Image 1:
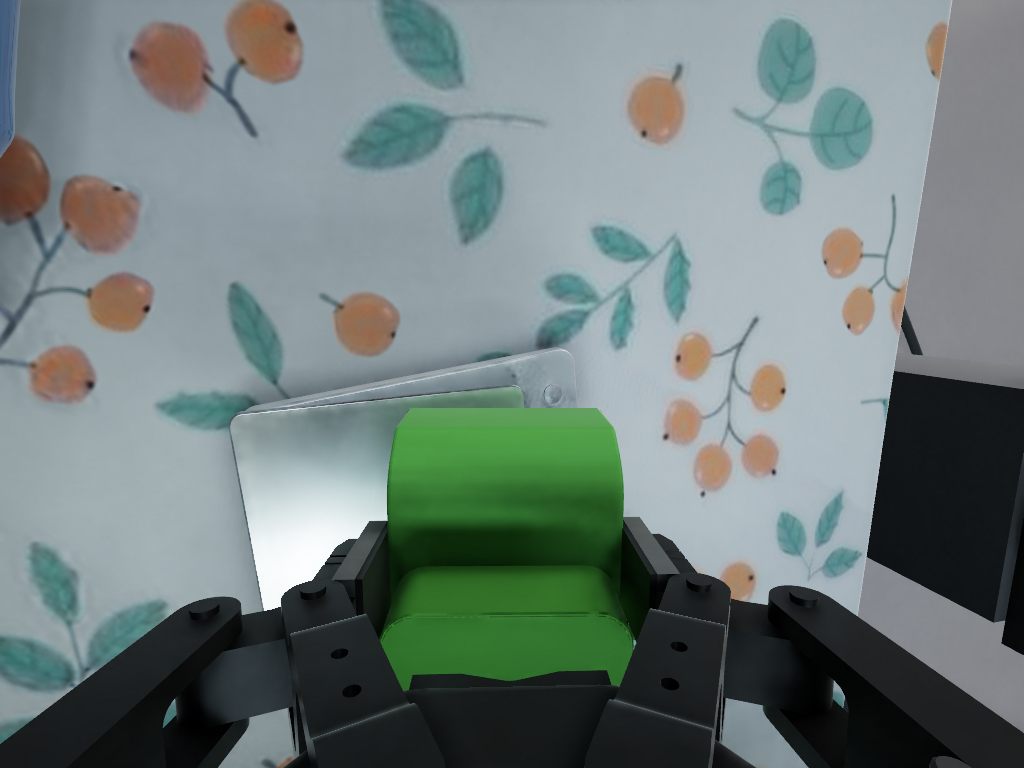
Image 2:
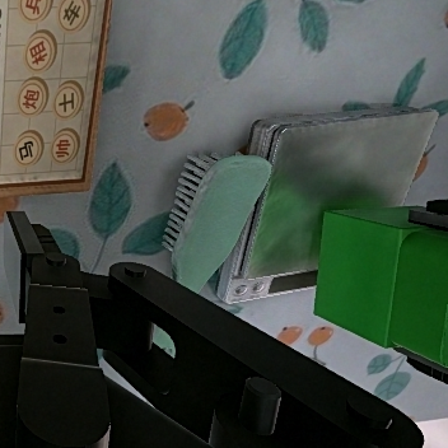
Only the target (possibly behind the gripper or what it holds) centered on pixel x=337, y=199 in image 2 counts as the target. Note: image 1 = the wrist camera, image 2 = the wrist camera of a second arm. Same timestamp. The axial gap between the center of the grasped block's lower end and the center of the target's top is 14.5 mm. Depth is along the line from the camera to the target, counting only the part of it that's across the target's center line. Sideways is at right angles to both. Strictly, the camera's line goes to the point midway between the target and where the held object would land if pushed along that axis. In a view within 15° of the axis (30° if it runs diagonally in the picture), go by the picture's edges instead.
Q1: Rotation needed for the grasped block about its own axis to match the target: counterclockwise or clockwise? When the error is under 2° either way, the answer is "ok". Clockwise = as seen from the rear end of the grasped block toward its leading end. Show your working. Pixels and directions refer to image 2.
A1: Across its leading end, its midline runs from (358, 310) to (370, 207)
Matched to the target, that would run from (362, 309) to (367, 208)
So it's rolled about 5° clockwise
Answer: Counterclockwise
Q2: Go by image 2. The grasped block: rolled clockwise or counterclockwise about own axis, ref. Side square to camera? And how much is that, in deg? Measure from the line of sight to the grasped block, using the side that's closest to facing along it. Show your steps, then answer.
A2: Across its leading end, its midline runs from (358, 310) to (370, 207)
Square to the camera, that would run from (344, 308) to (385, 209)
So it's rolled about 19° counterclockwise
Answer: 19° counterclockwise
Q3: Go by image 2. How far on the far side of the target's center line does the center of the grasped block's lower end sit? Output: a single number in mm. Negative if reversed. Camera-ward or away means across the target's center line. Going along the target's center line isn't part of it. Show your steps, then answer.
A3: Image 2: leading end at (364, 259), target at (337, 199)
Image 1: leading end at (504, 498), target at (402, 535)
Let g be the gap along the axis, d the offset away from image 2's camera, and s the offset downward in image 2
s ≈ 23.4 mm
In image 2 it looks 27.3 mm out along the axis: 0.83 g + 0.56 d - 0.02 s = 27.3
In image 1 it looks -4.4 mm out along the axis: 0.42 g - 0.77 d + 0.48 s = -4.4
Solving: g = 14.4 mm, d = 28.2 mm
Answer: 28.2
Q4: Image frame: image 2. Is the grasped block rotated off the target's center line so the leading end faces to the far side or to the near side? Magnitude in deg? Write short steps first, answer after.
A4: If it were straight, the grasped block would be seen about 60° from end-on
It's seen about 54° from end-on
Its rear end leans 60 - 54 = 6° to the near side, so its leading end points to the far side
Answer: 6° to the far side
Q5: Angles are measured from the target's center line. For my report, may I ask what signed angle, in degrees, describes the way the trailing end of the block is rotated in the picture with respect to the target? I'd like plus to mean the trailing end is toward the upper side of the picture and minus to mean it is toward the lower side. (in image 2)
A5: +13°
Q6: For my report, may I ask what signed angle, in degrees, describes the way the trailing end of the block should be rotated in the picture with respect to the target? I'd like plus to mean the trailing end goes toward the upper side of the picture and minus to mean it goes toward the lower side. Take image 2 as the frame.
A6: -13°
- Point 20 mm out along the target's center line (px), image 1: (407, 563)
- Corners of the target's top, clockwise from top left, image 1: (224, 414), (524, 376), (543, 631), (276, 699)
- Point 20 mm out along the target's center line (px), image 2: (373, 215)
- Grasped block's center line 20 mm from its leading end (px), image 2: (403, 272)
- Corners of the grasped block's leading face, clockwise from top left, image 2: (323, 210), (416, 205), (402, 305), (312, 314)
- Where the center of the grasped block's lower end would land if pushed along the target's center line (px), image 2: (340, 246)
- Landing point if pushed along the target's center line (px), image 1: (494, 484)
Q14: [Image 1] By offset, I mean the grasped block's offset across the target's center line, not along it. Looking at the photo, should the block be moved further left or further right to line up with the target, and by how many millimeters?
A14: Further left, 36.4 mm
